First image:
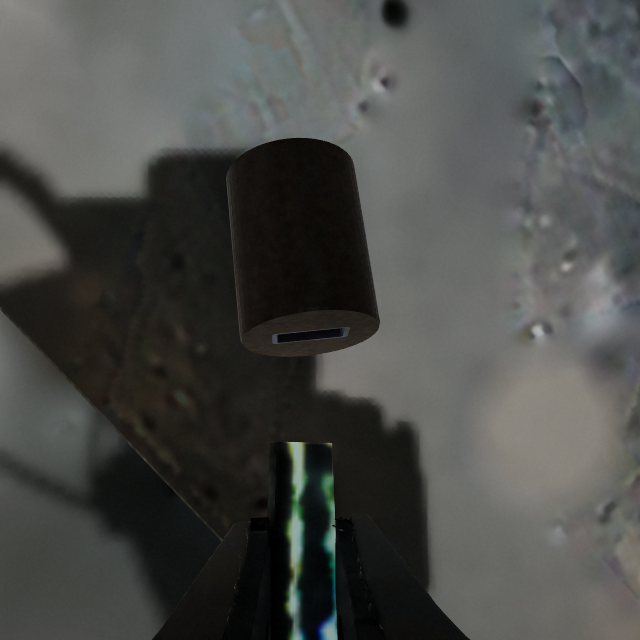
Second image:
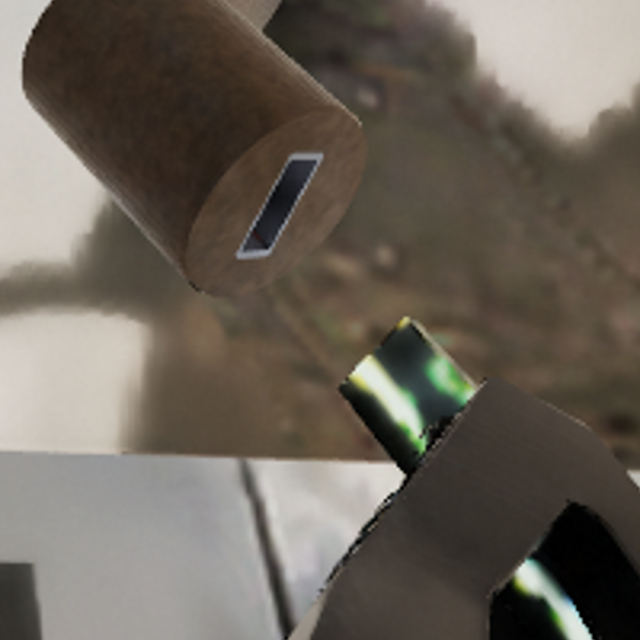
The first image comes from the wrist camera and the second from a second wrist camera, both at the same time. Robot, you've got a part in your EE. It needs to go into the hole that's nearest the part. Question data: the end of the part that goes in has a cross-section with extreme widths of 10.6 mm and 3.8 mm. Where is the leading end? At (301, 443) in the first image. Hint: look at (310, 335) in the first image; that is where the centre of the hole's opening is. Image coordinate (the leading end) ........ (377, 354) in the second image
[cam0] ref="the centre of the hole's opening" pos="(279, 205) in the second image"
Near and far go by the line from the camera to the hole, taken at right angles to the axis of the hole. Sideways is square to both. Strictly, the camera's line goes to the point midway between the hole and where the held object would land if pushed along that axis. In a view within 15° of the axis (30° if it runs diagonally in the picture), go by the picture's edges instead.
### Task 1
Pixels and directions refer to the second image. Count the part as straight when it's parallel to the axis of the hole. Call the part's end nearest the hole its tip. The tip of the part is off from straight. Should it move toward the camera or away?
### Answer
away

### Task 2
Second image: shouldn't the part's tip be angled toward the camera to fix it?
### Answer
no

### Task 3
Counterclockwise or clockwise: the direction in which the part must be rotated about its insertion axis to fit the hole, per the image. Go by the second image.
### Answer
counterclockwise

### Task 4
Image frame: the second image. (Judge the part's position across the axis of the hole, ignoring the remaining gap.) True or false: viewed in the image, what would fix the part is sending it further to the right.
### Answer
True

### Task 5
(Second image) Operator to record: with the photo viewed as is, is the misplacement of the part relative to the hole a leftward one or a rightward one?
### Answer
Leftward

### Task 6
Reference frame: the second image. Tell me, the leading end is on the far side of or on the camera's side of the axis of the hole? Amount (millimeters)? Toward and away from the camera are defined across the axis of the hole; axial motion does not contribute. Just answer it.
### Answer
1.6 mm to the far side

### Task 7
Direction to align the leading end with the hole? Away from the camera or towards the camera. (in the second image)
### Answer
Towards

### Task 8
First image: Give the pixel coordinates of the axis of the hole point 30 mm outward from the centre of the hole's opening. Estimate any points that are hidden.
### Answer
(334, 519)

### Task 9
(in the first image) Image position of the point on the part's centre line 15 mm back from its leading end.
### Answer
(301, 542)

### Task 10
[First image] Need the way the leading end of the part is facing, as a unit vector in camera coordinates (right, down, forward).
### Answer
[-0.01, -0.96, 0.29]

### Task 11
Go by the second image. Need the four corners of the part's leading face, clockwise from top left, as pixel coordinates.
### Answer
(405, 315), (418, 321), (349, 391), (335, 387)

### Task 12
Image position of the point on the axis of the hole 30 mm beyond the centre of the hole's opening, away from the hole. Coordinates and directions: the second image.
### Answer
(487, 413)

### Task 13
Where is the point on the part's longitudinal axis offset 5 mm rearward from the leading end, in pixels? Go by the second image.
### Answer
(411, 394)

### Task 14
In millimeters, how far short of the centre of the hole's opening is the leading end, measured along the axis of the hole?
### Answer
17.8 mm

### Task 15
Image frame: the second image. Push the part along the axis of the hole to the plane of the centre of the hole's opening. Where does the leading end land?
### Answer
(262, 235)

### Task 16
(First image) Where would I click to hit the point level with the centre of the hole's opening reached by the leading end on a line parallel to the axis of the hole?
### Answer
(289, 337)
